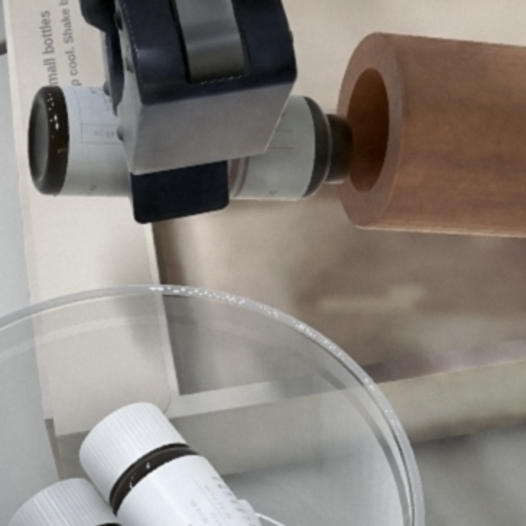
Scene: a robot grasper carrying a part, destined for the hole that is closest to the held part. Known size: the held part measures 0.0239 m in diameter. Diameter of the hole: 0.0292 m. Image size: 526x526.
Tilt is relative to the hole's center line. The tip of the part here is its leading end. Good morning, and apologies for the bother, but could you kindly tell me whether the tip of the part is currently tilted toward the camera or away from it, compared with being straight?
Away
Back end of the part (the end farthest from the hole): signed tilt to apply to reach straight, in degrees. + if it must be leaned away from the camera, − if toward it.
3°
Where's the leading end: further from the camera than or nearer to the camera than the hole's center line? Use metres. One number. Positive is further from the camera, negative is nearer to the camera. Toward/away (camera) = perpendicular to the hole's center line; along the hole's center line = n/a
-0.0045
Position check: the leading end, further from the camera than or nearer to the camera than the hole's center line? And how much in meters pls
nearer, 0.0045 m
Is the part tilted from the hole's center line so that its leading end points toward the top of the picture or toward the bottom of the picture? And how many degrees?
up, 2 deg
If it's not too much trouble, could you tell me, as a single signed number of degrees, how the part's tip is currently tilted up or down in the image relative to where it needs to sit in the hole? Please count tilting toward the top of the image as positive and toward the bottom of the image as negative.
+2°
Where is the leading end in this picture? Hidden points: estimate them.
(340, 148)
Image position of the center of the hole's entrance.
(366, 130)
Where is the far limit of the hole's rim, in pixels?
(345, 129)
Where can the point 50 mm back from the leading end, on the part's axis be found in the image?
(128, 142)
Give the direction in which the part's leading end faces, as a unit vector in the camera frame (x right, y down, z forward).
[0.91, 0.00, 0.41]
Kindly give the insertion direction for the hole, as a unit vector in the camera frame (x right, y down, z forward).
[0.93, 0.04, 0.37]
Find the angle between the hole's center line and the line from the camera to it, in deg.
70 deg
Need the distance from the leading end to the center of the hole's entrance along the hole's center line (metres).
0.0078 m
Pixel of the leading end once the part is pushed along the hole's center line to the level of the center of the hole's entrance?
(371, 151)
